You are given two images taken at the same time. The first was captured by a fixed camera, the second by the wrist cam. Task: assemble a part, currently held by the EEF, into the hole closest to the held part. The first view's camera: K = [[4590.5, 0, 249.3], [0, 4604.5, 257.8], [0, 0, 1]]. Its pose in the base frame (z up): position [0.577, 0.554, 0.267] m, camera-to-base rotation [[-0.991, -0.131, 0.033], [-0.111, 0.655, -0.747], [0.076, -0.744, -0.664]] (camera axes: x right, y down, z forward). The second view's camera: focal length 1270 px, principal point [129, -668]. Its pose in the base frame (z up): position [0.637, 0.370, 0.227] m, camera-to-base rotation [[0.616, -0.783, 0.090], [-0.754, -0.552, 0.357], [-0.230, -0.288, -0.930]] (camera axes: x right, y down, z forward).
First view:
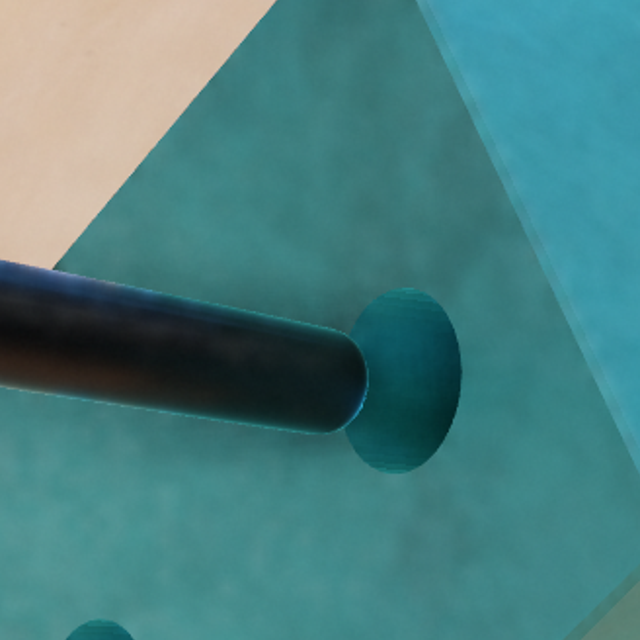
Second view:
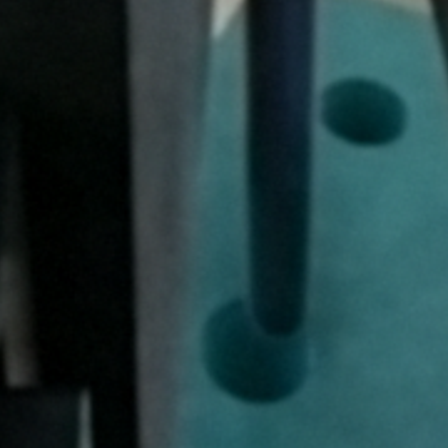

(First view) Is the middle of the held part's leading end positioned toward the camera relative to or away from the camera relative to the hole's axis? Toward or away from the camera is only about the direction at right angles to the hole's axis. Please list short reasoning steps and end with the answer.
The first view: leading end at [344, 385], hole at [398, 380]
The second view: leading end at [277, 316], hole at [256, 348]
Let g be the gap along the axis, d the offset away from the first view's camera, and s the offset downward in the first view
s ≈ 0.6 mm
In the first view it looks 3.3 mm out along the axis: 0.75 g + 0.66 d = 3.3
In the second view it looks 2.2 mm across the axis (right is positive): 0.89 d - 0.46 s = 2.2
Solving: g = 2.0 mm, d = 2.8 mm
So: Away
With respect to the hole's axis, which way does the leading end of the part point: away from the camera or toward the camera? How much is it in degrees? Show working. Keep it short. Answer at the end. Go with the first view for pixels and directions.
If it were straight, the part would be seen about 50° from end-on
It's seen about 48° from end-on
Its tail end leans 50 - 48 = 2° toward the camera, so its leading end points away from the camera
So: 2° away
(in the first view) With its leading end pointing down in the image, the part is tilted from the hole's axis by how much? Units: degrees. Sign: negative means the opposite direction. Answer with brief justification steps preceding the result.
Leading end at [344, 385]
20 mm back along its center line: [93, 340]
If it were straight, that would be at [83, 358]
The difference has a component of 18.8 px up in the image
At about 17.27 px/mm, that's 18.8 / 17.27 = 1.1 mm
Its tail end leans asin(1.1 / 20) = 3° that way, so its leading end points down in the image
So: 3
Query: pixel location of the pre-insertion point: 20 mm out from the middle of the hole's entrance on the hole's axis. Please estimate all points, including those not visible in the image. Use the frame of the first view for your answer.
[140, 353]
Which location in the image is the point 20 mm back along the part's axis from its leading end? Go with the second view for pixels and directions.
[279, 150]
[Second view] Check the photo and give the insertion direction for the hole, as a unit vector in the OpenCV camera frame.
[0.01, 0.99, 0.15]
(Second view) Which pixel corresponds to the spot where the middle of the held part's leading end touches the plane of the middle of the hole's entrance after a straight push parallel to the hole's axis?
[277, 333]
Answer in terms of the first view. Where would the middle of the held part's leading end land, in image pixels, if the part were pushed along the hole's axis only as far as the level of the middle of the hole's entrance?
[368, 387]
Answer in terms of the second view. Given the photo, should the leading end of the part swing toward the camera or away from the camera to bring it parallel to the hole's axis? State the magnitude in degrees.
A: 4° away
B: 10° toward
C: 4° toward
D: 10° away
C
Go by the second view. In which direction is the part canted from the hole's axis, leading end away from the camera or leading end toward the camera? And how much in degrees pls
4° away
